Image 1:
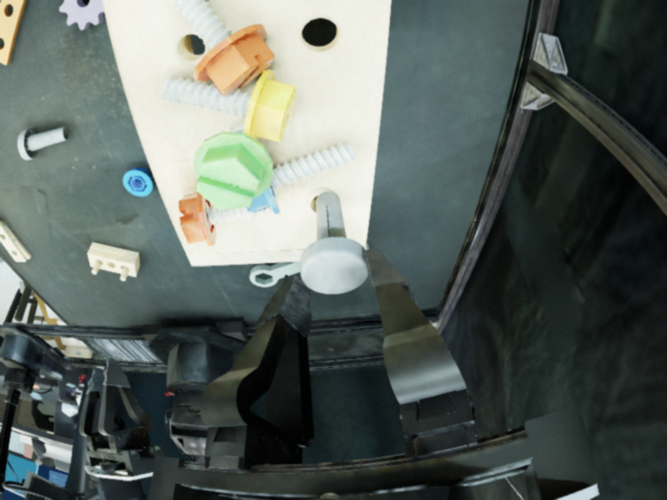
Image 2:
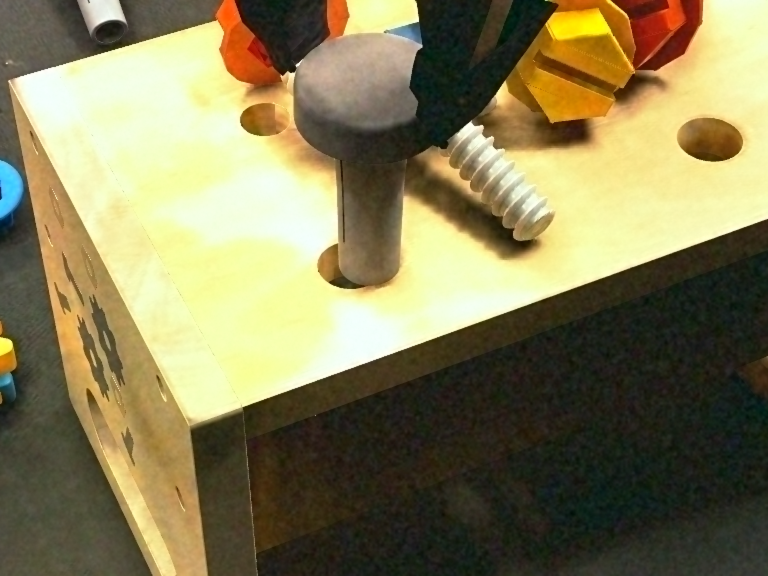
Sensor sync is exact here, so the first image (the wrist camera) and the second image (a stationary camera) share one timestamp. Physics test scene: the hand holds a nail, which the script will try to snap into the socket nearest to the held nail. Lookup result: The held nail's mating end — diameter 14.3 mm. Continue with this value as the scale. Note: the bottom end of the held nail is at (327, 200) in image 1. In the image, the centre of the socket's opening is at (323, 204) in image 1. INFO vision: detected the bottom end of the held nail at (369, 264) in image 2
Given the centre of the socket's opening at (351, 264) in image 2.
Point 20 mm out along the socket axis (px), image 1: (325, 228)
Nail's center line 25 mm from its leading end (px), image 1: (330, 230)
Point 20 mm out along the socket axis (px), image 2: (350, 201)
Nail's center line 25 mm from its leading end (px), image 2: (370, 184)
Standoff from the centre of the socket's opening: 1 mm
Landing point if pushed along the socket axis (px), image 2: (369, 266)
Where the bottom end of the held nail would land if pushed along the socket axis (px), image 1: (327, 199)
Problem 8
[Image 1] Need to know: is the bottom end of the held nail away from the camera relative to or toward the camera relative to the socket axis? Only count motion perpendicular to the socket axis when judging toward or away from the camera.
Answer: Toward
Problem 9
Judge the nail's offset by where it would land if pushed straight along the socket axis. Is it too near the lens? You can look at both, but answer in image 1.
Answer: Yes
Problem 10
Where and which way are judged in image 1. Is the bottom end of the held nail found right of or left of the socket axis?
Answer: Right
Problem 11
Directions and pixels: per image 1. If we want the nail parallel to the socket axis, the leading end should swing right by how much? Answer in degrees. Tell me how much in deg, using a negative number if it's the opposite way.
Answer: -0.4
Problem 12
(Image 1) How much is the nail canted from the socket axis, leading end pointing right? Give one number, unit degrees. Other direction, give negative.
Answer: +0.4
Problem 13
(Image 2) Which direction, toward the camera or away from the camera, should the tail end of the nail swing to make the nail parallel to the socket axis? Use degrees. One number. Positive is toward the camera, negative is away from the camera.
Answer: +0.8
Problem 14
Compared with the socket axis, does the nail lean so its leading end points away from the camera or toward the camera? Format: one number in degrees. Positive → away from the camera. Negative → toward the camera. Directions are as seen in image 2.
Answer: -0.8
